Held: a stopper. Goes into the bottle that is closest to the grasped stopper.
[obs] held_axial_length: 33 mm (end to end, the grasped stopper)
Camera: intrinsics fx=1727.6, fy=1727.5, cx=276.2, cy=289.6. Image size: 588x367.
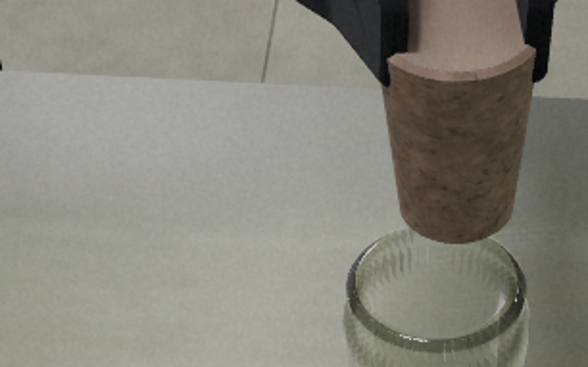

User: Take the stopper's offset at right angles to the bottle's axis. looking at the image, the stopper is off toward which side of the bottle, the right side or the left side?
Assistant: the right side

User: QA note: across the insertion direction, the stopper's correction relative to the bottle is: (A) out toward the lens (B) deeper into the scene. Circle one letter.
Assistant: A
